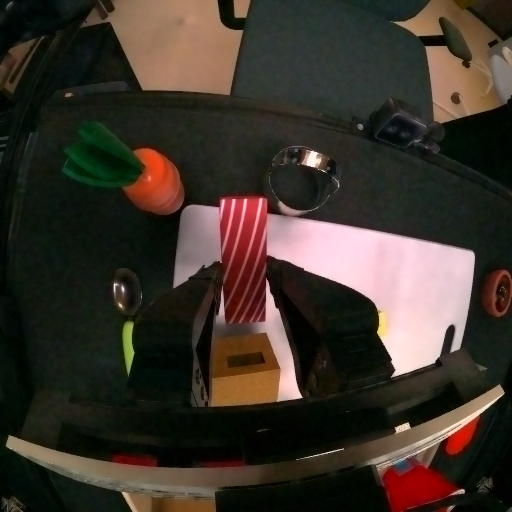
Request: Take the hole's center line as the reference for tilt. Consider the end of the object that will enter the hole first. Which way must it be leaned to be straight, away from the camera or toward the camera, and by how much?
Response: Away from the camera, 2°
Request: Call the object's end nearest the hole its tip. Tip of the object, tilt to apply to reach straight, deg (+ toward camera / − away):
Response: -2°
